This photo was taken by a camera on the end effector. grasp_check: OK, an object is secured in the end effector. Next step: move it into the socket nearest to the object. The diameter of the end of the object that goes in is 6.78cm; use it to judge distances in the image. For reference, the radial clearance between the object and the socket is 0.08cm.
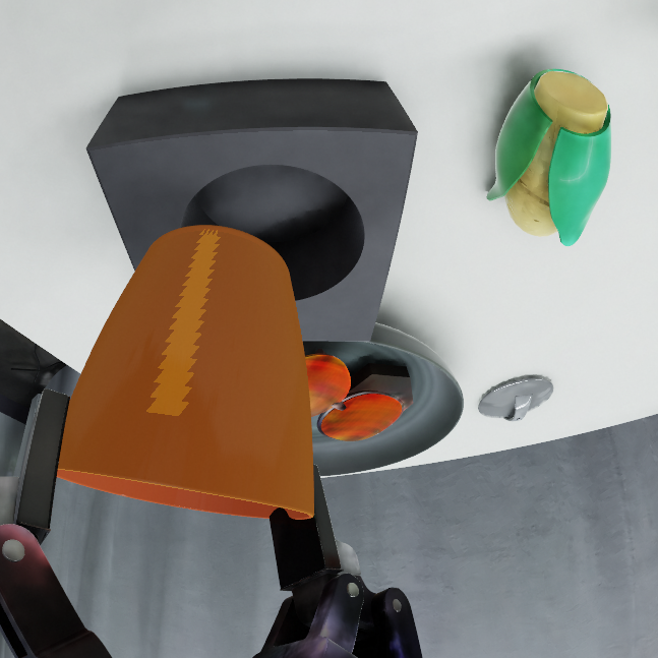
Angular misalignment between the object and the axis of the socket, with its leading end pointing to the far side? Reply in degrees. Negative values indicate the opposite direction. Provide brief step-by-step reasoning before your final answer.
Leading end at [217, 271]
50 mm back along its center line: [193, 405]
If it were straight, that would be at [203, 398]
The difference has a component of 10.5 px to the far side
At about 1.48 px/mm, that's 10.5 / 1.48 = 7.1 mm
Its back end leans asin(7.1 / 50) = 8° that way, so its leading end points to the near side
=> -8
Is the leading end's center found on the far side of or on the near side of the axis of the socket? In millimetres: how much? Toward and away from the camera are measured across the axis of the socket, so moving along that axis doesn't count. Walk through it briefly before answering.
Leading end at [217, 271], socket at [272, 243]
Gap along the axis ≈ 13.9 mm
Pushed straight in, it lands at [220, 244]
Its miss has a component of 4.3 px to the far side
Scale that way ≈ 1.95 px/mm
Offset = 4.3 / 1.95 = 2.2 mm
=> 2.2 mm to the far side
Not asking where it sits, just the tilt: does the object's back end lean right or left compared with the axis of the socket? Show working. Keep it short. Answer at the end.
Leading end at [217, 271]
50 mm back along its center line: [193, 405]
If it were straight, that would be at [203, 398]
The difference has a component of 11.0 px left
At about 3.35 px/mm, that's 11.0 / 3.35 = 3.3 mm
Its back end leans asin(3.3 / 50) = 4° that way, so its leading end points right
=> left
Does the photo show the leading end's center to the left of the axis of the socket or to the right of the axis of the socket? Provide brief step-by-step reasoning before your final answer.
Leading end at [217, 271], socket at [272, 243]
Gap along the axis ≈ 13.9 mm
Pushed straight in, it lands at [220, 244]
Its miss has a component of 51.9 px left
Scale that way ≈ 2.69 px/mm
Offset = 51.9 / 2.69 = 19.3 mm
=> left
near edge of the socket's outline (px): [280, 164]
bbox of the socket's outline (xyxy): [179, 164, 364, 302]
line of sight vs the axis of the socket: 42 deg
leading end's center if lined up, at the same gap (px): [272, 270]
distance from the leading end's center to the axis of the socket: 19.4 mm
